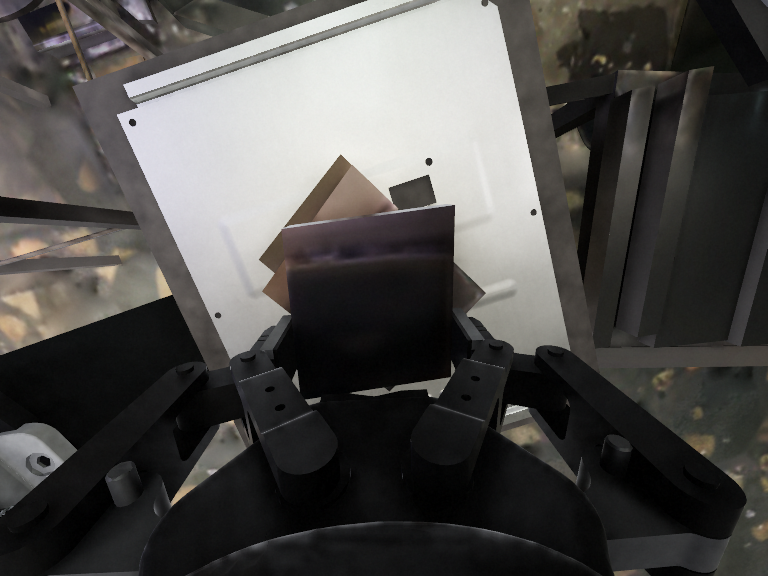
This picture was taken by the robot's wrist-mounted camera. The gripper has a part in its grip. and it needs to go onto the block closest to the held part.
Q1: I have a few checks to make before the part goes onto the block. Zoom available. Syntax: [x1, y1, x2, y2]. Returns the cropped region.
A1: [160, 20, 610, 470]
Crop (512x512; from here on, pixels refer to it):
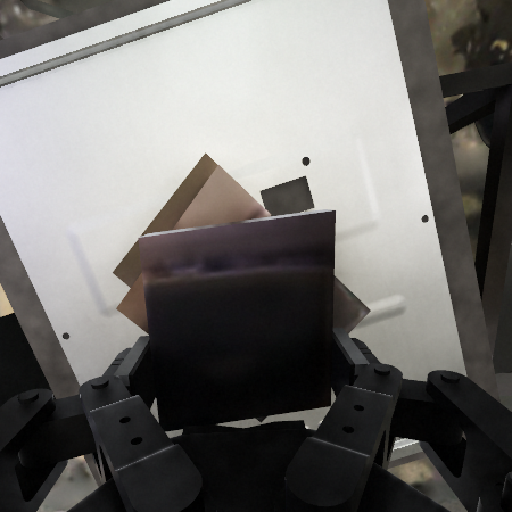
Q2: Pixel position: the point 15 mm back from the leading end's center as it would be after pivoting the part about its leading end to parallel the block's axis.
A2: (240, 327)
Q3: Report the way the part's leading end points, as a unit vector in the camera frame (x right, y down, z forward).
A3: [-0.04, -0.29, 0.96]
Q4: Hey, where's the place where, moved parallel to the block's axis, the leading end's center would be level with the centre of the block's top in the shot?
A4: (240, 315)
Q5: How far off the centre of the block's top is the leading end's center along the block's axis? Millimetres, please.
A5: Unclear when looking along the axis: roughly 0 to 14 mm. A look from the side would help.
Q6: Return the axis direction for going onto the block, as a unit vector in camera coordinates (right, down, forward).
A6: [-0.04, -0.20, 0.98]
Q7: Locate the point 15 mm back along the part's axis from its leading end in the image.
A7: (240, 330)
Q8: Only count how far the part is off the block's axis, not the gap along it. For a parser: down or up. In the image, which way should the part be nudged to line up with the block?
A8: up
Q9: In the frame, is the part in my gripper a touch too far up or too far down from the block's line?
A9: down
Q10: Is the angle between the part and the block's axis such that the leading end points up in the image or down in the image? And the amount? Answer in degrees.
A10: up, 5.0 deg
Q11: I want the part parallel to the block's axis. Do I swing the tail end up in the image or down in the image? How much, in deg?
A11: up, 5.0 deg
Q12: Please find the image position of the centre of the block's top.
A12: (241, 305)
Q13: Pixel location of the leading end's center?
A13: (240, 317)
